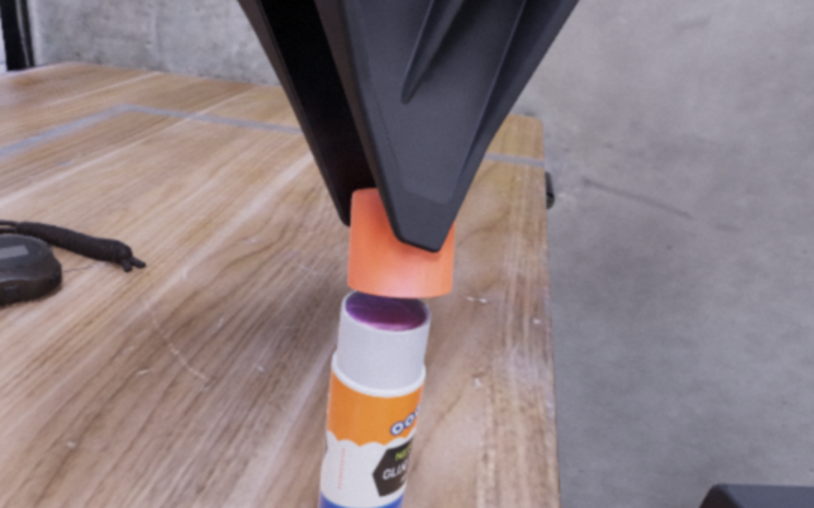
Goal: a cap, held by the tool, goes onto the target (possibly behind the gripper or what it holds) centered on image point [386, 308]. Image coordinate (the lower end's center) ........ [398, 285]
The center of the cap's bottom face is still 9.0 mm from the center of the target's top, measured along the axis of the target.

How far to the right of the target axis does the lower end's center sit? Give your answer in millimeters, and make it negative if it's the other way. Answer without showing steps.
2.4
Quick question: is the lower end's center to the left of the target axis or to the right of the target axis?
right
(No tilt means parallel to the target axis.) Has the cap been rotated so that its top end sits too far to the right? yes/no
no
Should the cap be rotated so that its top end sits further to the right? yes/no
yes
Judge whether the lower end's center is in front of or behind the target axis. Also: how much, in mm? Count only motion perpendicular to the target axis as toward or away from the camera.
in front, 3.2 mm
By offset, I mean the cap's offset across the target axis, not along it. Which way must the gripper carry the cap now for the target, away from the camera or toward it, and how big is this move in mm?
Away from the camera, 3.2 mm.
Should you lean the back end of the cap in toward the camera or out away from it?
toward
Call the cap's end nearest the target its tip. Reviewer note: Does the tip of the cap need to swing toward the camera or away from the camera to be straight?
The tip needs to swing 15.2° away from the camera.
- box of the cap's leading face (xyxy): [347, 275, 451, 298]
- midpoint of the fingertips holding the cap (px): [387, 237]
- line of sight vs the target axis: 60.2 degrees
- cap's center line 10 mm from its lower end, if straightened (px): [403, 251]
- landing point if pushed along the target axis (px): [394, 315]
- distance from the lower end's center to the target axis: 4.0 mm
